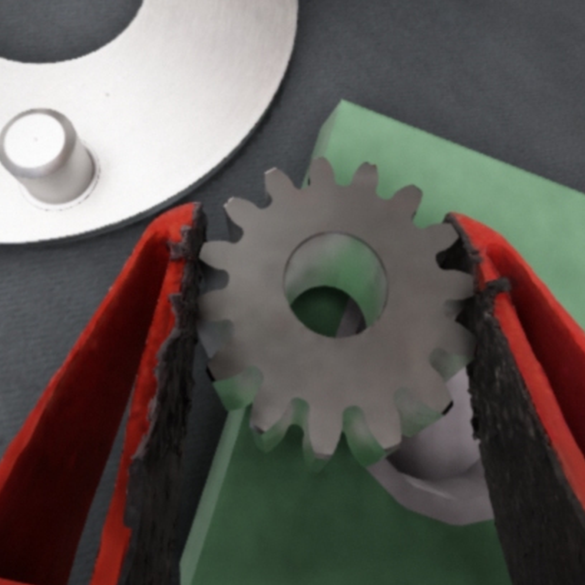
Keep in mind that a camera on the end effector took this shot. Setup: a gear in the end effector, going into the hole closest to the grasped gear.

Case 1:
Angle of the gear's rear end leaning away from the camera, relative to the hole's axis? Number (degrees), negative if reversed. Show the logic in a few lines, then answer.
Leading end at [325, 328]
20 mm back along its center line: [333, 293]
If it were straight, that would be at [358, 329]
The difference has a component of 25.4 px nearer to the camera
At about 6.36 px/mm, that's 25.4 / 6.36 = 4.0 mm
Its rear end leans asin(4.0 / 20) = 12° that way, so its leading end points further from the camera
Answer: -12

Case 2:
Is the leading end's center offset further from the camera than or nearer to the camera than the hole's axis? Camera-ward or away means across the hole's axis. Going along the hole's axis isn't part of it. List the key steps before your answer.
Leading end at [325, 328], hole at [453, 368]
Gap along the axis ≈ 11.9 mm
Pushed straight in, it lands at [310, 328]
Its miss has a component of 144.5 px nearer to the camera
Scale that way ≈ 4.69 px/mm
Offset = 144.5 / 4.69 = 30.8 mm
Answer: nearer

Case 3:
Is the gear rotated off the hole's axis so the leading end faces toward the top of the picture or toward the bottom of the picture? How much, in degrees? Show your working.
Leading end at [325, 328]
20 mm back along its center line: [333, 293]
If it were straight, that would be at [358, 329]
The difference has a component of 32.9 px toward the top of the picture
At about 7.16 px/mm, that's 32.9 / 7.16 = 4.6 mm
Its rear end leans asin(4.6 / 20) = 13° that way, so its leading end points toward the bottom of the picture
Answer: 13° down
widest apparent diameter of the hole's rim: 245 px
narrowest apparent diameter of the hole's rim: 194 px
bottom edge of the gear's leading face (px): [316, 472]
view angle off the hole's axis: 26°
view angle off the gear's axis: 15°
